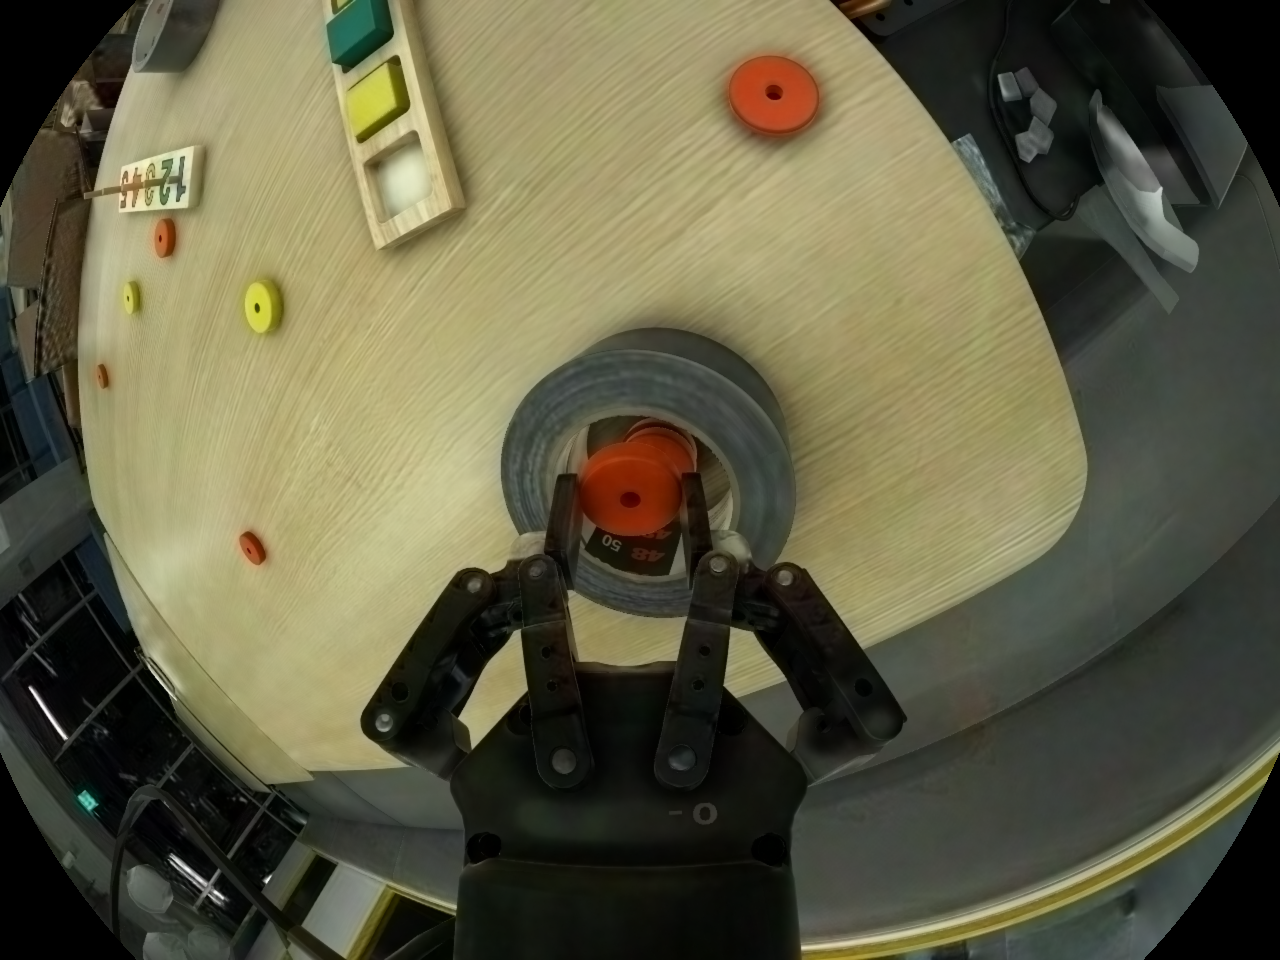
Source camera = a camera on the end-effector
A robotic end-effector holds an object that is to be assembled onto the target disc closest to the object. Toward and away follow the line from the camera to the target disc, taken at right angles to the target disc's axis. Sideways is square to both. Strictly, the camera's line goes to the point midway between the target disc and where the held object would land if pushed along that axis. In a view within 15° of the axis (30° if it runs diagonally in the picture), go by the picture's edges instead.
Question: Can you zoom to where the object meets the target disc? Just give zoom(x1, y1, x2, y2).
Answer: zoom(480, 320, 770, 610)
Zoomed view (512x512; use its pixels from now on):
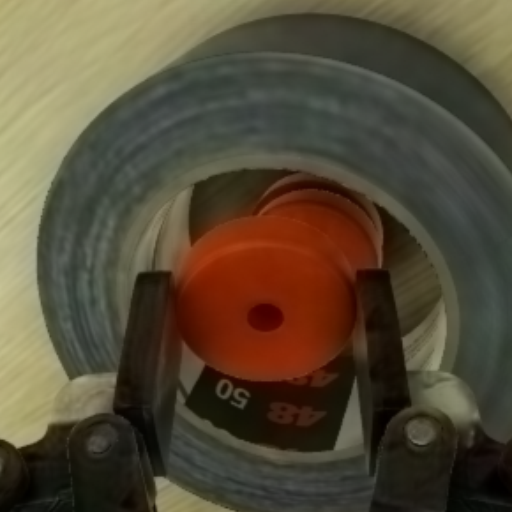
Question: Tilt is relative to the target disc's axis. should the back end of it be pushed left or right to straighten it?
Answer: left
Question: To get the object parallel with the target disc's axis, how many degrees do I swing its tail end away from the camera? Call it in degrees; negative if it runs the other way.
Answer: -4
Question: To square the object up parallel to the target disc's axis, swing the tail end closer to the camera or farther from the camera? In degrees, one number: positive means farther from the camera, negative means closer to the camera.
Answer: -4
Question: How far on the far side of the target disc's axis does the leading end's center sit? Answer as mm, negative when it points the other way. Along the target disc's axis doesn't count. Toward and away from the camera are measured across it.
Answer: -13
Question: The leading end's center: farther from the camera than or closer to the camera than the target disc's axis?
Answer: closer
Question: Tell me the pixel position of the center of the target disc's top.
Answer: (307, 267)
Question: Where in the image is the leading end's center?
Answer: (265, 286)
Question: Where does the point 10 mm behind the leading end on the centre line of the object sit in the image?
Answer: (265, 317)
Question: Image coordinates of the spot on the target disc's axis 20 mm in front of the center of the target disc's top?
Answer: (291, 303)
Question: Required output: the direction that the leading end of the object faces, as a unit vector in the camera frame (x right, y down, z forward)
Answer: [-0.01, -0.60, 0.80]
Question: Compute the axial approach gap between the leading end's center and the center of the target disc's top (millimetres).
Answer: 40 mm
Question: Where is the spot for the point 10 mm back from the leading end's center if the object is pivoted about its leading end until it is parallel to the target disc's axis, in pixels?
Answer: (253, 309)
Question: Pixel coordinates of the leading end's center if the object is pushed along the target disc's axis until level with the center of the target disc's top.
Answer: (304, 214)
